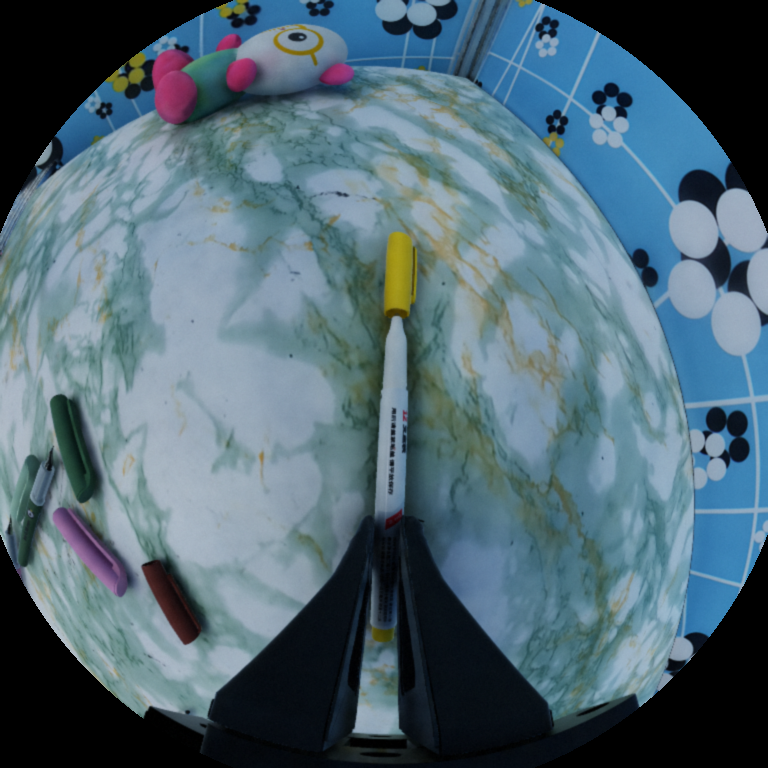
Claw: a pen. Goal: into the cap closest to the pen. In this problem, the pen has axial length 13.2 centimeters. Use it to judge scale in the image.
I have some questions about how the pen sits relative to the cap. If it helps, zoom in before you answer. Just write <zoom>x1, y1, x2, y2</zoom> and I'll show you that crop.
<zoom>340, 280, 450, 390</zoom>
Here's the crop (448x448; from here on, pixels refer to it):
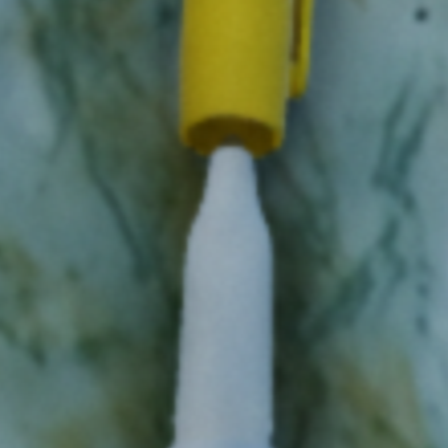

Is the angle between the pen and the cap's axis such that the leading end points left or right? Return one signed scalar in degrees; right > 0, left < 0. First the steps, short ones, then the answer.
Leading end at [232, 134]
20 mm back along its center line: [226, 321]
If it were straight, that would be at [222, 323]
The difference has a component of 3.8 px right
At about 10.59 px/mm, that's 3.8 / 10.59 = 0.4 mm
Its rear end leans asin(0.4 / 20) = 1° that way, so its leading end points left
Answer: -1

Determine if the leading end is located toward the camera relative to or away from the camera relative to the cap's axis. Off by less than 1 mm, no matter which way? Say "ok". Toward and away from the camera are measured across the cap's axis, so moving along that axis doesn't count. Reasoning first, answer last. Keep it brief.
Leading end at [232, 134], cap at [231, 138]
Gap along the axis ≈ 0.6 mm
Pushed straight in, it lands at [232, 129]
Its miss has a component of 8.7 px toward the camera
Scale that way ≈ 4.44 px/mm
Offset = 8.7 / 4.44 = 2.0 mm
Answer: toward
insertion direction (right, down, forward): [0.06, -0.97, 0.22]
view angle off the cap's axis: 63°
